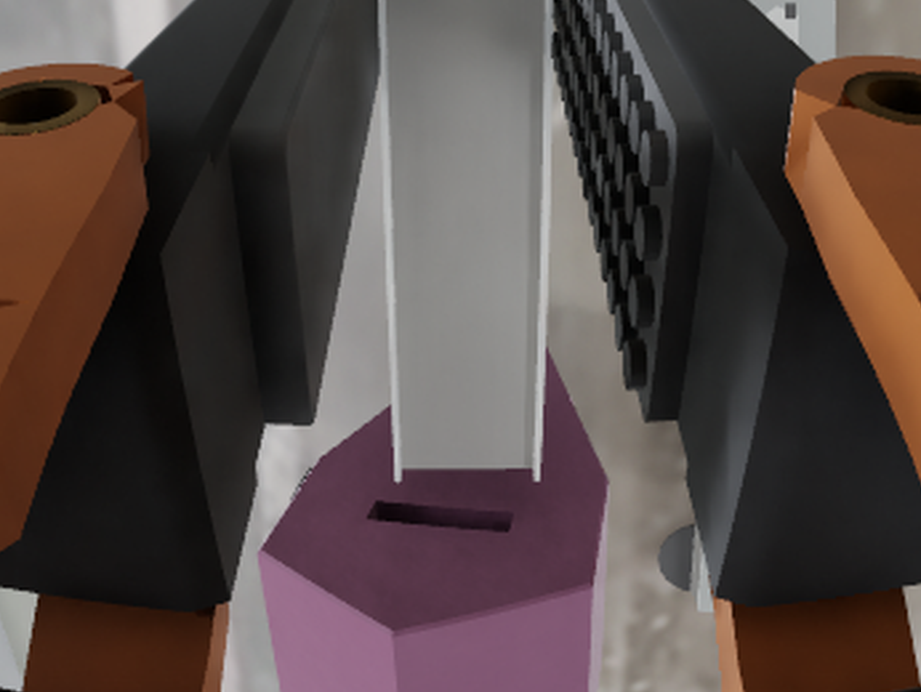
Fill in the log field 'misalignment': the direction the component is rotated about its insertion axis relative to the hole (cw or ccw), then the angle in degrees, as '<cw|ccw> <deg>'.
ccw 12
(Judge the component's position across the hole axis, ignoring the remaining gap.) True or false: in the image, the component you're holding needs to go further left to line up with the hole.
True
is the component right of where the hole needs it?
yes
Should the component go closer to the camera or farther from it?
Farther
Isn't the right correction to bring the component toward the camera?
No
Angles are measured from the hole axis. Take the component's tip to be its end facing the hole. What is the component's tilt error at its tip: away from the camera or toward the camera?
The tip is off by 6° away from the camera.
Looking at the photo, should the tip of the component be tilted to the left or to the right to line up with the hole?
To the right.
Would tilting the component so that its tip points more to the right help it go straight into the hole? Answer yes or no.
yes
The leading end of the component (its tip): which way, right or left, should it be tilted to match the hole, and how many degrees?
Right, 2°
